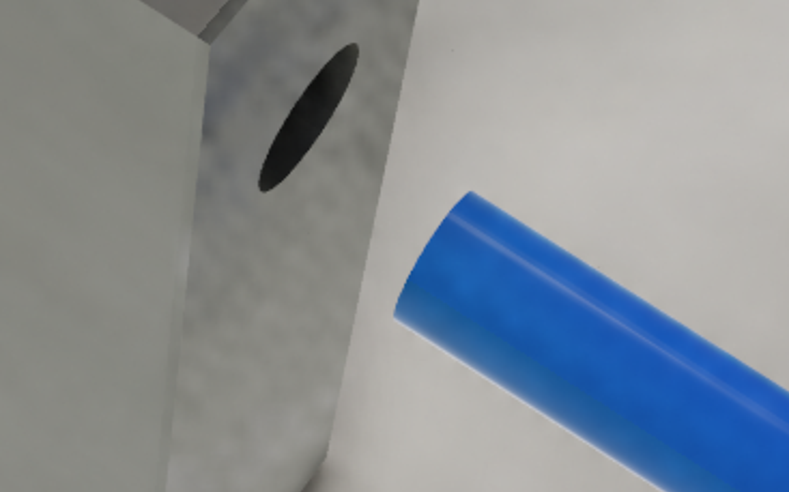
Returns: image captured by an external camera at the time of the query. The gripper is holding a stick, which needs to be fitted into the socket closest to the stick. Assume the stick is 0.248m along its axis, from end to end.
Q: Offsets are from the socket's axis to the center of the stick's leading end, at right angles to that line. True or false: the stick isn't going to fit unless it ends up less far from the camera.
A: False
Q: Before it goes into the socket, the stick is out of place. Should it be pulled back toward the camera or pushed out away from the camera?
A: Pushed out
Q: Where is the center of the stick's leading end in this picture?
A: [432, 254]
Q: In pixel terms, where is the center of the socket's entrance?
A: [309, 117]
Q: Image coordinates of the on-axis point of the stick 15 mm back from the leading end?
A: [667, 407]
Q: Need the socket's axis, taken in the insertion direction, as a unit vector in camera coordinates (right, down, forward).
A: [-0.84, -0.54, 0.08]
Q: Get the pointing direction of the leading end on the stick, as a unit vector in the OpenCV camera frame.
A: [-0.83, -0.55, 0.10]
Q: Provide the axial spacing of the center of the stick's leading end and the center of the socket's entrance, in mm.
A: 10.2
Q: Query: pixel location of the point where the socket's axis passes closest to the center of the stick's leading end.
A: [466, 218]
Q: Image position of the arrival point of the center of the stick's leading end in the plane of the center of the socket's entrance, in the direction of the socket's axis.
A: [272, 152]
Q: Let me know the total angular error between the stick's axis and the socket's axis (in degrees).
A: 1.0
